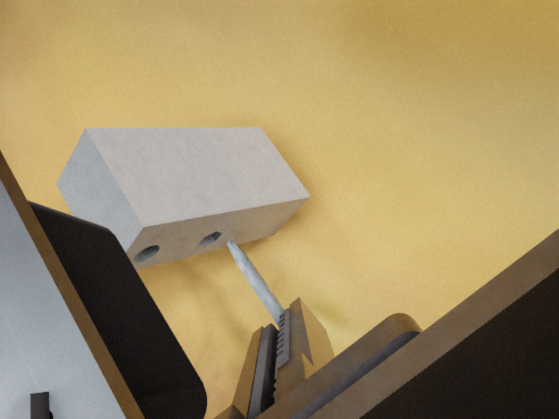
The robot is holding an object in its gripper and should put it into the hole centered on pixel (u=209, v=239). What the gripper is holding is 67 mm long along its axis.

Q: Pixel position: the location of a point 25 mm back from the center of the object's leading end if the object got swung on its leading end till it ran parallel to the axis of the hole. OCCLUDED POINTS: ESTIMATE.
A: (273, 308)
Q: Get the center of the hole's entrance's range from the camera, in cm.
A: 16.3 cm
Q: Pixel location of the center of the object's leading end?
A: (230, 242)
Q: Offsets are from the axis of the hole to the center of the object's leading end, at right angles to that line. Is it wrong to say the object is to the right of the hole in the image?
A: No
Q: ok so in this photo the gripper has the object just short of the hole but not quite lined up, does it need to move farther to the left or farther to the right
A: farther to the left
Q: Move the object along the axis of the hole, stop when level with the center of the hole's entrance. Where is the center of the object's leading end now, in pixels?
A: (227, 238)
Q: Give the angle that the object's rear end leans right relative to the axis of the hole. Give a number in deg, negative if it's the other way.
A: 1
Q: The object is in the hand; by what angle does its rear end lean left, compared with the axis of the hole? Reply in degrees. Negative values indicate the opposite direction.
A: -1
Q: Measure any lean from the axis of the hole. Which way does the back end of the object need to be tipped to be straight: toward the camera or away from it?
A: The back end needs to be tipped away from the camera.
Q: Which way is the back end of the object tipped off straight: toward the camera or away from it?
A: The back end is tipped toward the camera.
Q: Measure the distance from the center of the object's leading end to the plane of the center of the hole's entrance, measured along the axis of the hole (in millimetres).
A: 2 mm
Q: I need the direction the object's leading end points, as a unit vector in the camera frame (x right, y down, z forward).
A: [-0.55, -0.74, 0.39]
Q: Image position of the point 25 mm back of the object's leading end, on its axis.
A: (273, 306)
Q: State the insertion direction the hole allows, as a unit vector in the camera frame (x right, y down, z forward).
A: [-0.54, -0.78, 0.31]
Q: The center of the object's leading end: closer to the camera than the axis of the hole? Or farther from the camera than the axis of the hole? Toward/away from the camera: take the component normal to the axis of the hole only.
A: farther
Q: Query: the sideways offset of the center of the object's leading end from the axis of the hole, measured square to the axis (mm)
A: 9 mm
